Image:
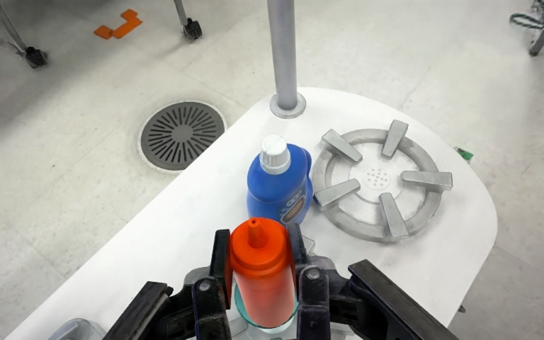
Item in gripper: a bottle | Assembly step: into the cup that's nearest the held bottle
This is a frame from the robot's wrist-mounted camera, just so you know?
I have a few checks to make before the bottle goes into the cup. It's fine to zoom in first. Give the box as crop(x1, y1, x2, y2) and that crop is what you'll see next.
crop(150, 150, 340, 340)
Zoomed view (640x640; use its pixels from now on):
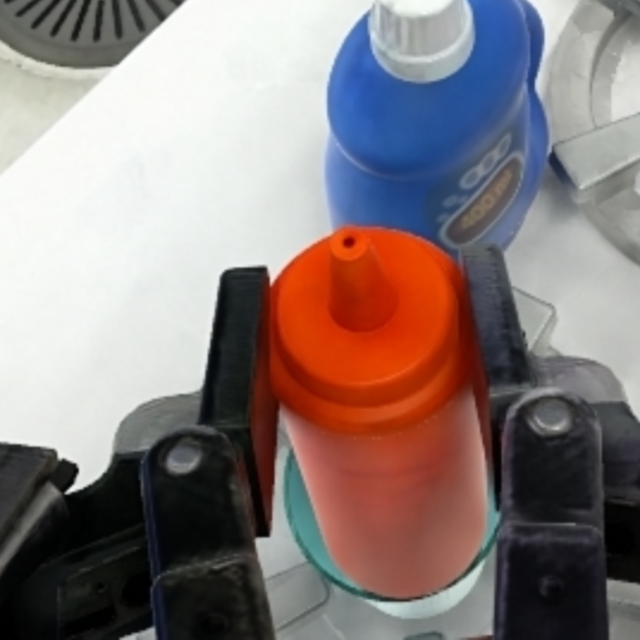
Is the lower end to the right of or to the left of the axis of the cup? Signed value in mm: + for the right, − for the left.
2.0
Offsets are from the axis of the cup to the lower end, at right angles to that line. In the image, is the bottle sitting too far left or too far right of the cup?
Right
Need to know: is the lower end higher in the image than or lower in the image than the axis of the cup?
Lower
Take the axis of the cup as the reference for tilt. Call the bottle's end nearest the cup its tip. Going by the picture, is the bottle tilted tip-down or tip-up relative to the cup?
tip-down
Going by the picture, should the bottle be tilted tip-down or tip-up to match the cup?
tip-up
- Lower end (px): (404, 513)
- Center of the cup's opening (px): (396, 480)
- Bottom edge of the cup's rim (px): (395, 596)
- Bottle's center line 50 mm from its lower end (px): (385, 416)
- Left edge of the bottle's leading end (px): (321, 514)
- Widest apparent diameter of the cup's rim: 223 px
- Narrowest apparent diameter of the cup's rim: 214 px
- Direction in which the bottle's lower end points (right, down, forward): [0.06, 0.62, 0.78]
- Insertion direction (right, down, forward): [0.07, 0.52, 0.85]
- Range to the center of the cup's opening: 28.6 cm
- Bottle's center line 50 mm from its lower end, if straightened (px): (384, 451)
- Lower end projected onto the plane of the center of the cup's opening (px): (405, 515)
